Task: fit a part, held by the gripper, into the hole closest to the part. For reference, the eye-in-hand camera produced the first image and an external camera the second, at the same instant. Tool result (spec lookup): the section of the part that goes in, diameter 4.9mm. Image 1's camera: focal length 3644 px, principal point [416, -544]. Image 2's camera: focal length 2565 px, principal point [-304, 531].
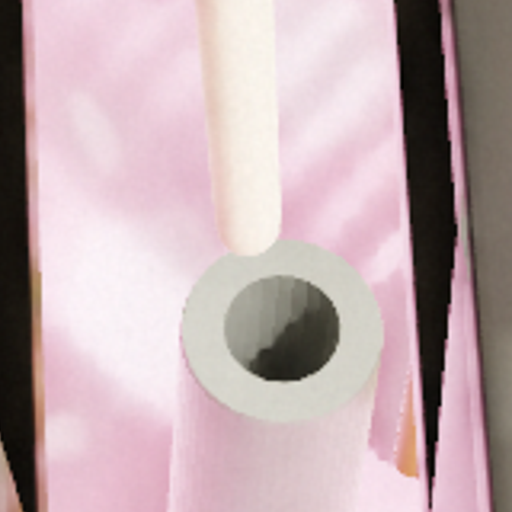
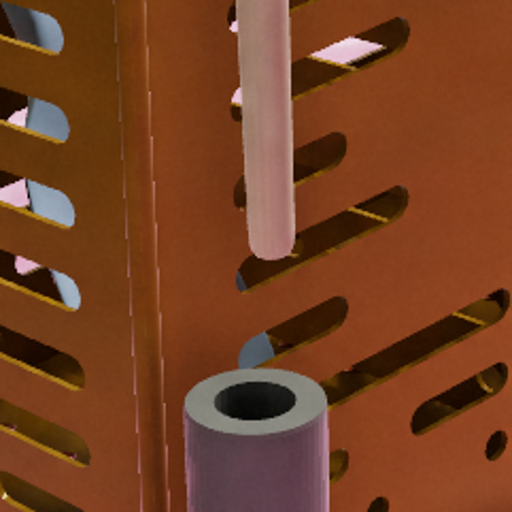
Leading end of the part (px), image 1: [248, 233]
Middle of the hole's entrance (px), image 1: [282, 328]
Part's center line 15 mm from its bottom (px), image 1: [241, 122]
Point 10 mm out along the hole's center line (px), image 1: [289, 263]
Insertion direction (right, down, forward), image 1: [-0.08, 0.65, 0.76]
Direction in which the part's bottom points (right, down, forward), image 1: [0.00, 0.65, 0.76]
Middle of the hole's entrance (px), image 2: [254, 400]
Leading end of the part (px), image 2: [272, 252]
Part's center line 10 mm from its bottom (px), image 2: [268, 164]
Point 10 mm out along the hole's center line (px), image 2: [252, 316]
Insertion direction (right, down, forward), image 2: [0.13, 0.85, 0.50]
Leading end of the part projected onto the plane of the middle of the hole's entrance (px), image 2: [276, 416]
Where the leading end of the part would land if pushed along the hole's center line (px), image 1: [237, 359]
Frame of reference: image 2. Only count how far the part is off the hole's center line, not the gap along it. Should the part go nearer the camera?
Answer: No
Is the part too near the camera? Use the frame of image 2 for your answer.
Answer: Yes
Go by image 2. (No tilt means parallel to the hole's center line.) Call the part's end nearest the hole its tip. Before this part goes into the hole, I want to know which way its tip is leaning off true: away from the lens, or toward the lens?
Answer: Away from the lens
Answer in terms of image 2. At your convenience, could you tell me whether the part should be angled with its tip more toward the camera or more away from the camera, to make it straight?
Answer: Toward
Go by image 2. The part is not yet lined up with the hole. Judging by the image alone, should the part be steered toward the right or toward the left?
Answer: Toward the left
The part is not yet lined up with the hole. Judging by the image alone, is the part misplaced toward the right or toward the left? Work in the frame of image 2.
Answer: Toward the right
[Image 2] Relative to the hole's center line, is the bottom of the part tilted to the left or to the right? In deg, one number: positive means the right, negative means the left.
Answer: 1
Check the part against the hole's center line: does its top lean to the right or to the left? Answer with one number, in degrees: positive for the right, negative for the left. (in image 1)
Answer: -4
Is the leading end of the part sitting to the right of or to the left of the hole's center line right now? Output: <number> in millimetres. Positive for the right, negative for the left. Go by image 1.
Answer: -3.1
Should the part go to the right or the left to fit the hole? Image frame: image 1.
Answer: It should go to the right.
